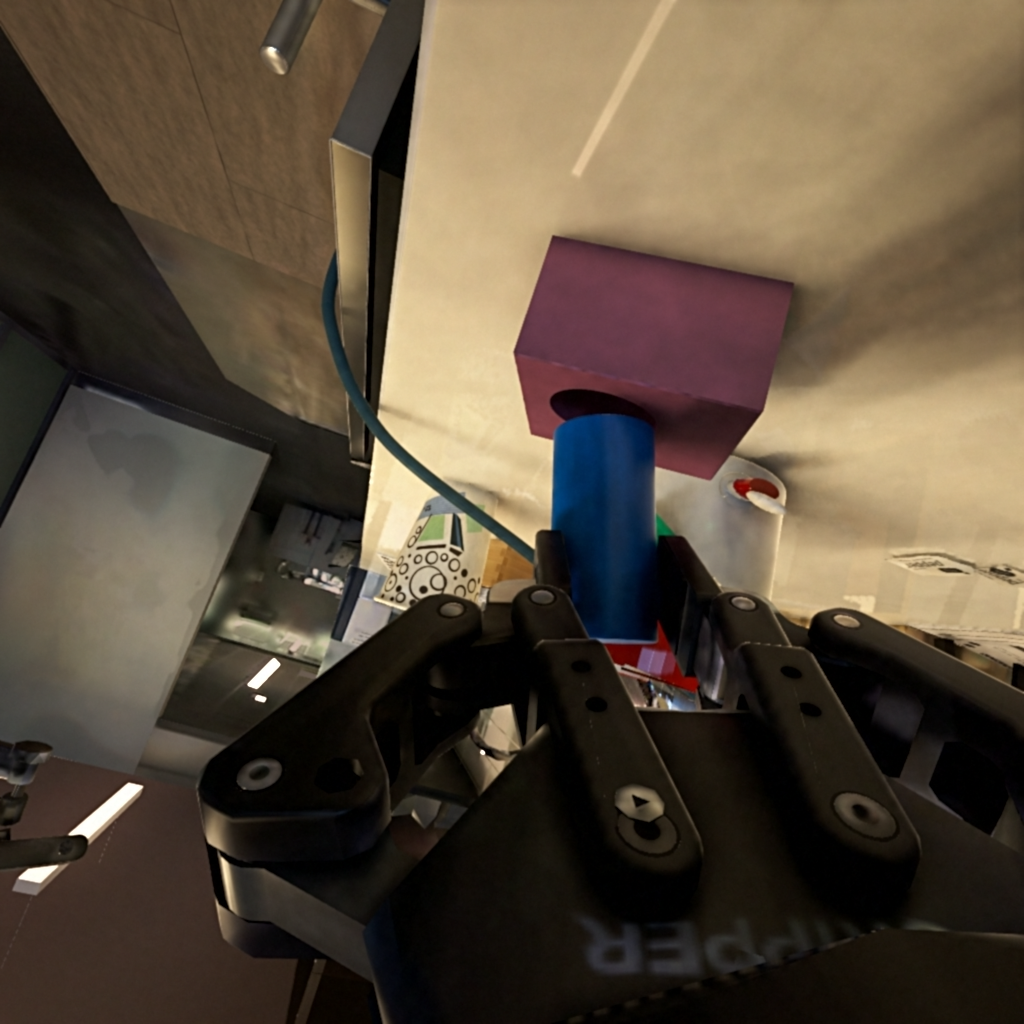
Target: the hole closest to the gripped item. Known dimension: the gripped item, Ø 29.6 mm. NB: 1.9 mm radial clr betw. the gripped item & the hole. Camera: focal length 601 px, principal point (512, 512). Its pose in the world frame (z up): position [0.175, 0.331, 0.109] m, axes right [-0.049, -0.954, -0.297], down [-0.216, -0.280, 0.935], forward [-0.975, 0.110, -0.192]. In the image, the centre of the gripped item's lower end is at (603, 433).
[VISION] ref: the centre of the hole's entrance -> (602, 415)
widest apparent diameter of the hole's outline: 110 px
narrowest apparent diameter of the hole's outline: 42 px
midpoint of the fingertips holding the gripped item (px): (602, 565)
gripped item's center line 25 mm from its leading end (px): (603, 514)
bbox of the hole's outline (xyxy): [549, 388, 656, 439]
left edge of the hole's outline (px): (549, 401)
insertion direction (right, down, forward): [0.30, -0.94, 0.19]
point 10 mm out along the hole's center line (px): (593, 445)
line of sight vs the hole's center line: 68 deg
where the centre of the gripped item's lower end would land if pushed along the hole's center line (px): (608, 414)
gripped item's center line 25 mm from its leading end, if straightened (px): (580, 511)
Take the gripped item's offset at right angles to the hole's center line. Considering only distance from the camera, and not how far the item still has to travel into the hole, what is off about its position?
It is too close to the camera
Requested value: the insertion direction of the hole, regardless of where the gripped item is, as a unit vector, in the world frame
[0.00, 0.00, -1.00]
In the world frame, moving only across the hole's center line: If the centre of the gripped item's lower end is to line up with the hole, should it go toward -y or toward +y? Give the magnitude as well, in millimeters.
+y, 1.8 mm
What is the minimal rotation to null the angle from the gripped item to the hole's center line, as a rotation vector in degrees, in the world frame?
[-15, -2, 0]
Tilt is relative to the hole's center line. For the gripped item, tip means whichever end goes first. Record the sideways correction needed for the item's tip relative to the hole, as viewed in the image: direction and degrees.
Right, 15°
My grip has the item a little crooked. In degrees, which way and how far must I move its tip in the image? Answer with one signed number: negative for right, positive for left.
-15°
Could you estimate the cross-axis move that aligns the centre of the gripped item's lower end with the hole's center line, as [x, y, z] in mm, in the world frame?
[-2.4, 1.8, 0.0]
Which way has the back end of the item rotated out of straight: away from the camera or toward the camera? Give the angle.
Toward the camera, 2°
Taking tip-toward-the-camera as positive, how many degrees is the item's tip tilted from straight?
-2 degrees
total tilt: 15 deg
